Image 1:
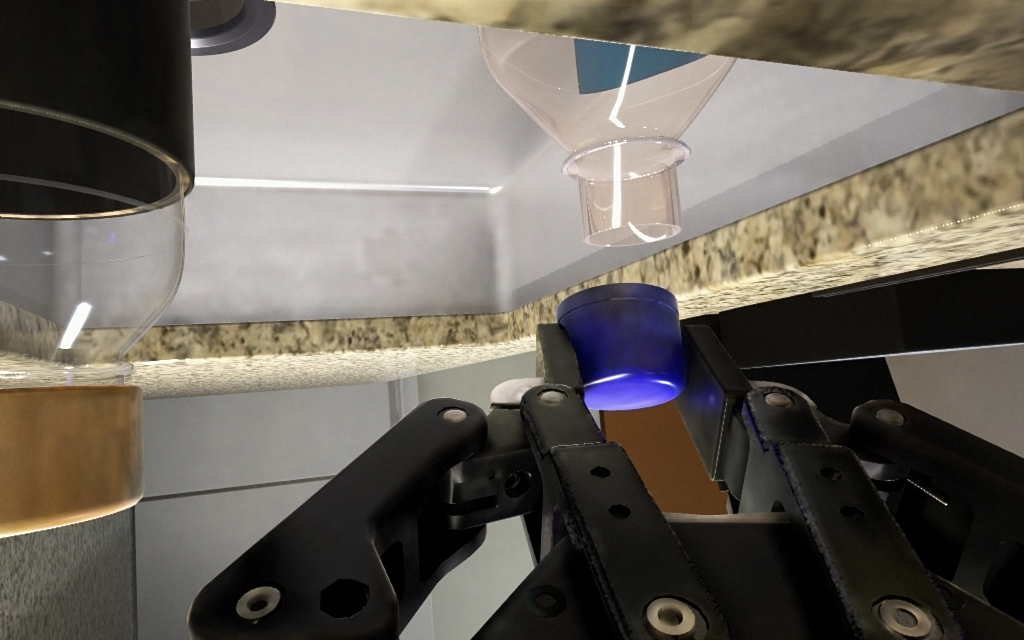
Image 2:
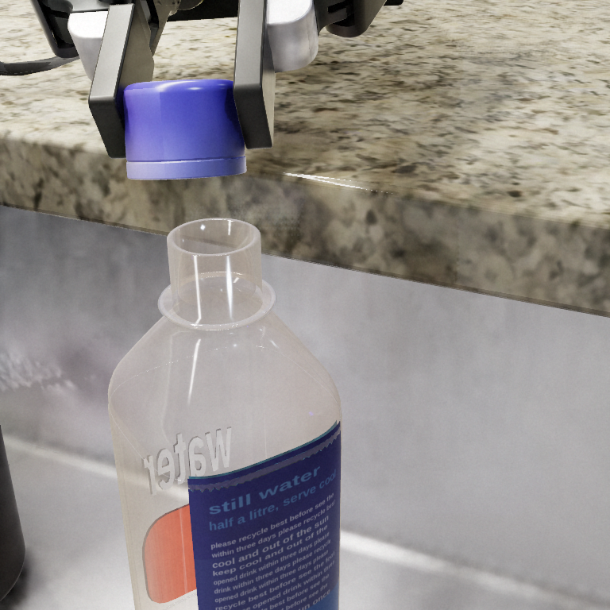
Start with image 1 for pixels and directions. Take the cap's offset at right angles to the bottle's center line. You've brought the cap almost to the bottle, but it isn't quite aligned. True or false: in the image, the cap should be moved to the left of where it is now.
False
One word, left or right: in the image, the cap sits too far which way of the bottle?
left
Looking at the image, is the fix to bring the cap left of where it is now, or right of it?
The fix is to bring it right.
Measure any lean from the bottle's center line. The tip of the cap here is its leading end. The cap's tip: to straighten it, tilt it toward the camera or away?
Toward, by 17.4°.
